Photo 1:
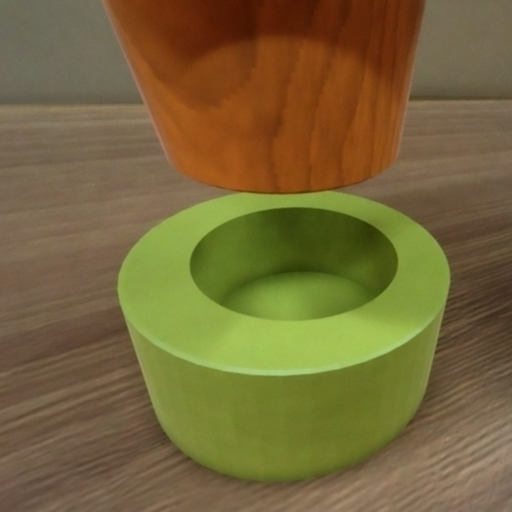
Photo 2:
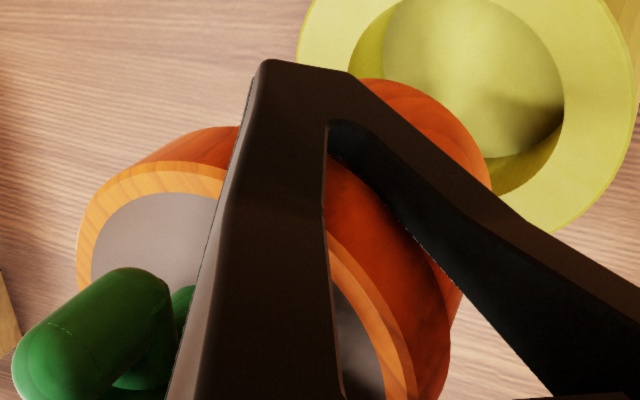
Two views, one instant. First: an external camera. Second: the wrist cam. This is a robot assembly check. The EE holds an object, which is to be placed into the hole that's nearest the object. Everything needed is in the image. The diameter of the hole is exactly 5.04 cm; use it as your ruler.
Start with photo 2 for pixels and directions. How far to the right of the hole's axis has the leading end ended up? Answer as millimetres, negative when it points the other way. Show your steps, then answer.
Leading end at x=385, y=182, hole at x=448, y=103
Gap along the axis ≈ 30.0 mm
Pushed straight in, it lands at x=431, y=123
Its miss has a component of 15.5 px to the left
Scale that way ≈ 4.29 px/mm
Offset = 15.5 / 4.29 = 3.6 mm
Answer: -3.6
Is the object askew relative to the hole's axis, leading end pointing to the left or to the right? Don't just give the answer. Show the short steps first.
Leading end at x=385, y=182
20 mm back along its center line: x=339, y=229
If it were straight, that would be at x=345, y=233
The difference has a component of 6.1 px to the left
At about 5.27 px/mm, that's 6.1 / 5.27 = 1.2 mm
Its back end leans asin(1.2 / 20) = 3° that way, so its leading end points to the right
Answer: Right
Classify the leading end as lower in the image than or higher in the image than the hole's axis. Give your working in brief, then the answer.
Leading end at x=385, y=182, hole at x=448, y=103
Gap along the axis ≈ 30.0 mm
Pushed straight in, it lands at x=431, y=123
Its miss has a component of 22.2 px toward the bottom of the picture
Scale that way ≈ 4.0 px/mm
Offset = 22.2 / 4.0 = 5.6 mm
Answer: Lower
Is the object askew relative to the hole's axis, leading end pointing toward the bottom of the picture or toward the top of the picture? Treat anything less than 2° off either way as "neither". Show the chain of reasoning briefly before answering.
Leading end at x=385, y=182
20 mm back along its center line: x=339, y=229
If it were straight, that would be at x=345, y=233
The difference has a component of 2.2 px toward the top of the picture
At about 4.6 px/mm, that's 2.2 / 4.6 = 0.5 mm
Its back end leans asin(0.5 / 20) = 1° that way, so its leading end points toward the bottom of the picture
Answer: neither
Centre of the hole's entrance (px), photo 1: x=300, y=253
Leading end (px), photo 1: x=290, y=149
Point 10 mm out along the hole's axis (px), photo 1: x=299, y=219
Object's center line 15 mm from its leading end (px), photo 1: x=283, y=70
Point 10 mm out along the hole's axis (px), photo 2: x=435, y=121
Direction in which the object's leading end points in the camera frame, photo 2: [0.47, -0.44, 0.76]
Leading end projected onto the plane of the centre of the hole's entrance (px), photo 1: x=293, y=268
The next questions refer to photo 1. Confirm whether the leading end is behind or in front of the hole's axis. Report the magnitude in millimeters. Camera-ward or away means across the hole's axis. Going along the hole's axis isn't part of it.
In front, 6.4 mm
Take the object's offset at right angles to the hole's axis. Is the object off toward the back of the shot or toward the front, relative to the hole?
Toward the front
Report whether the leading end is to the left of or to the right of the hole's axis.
Left
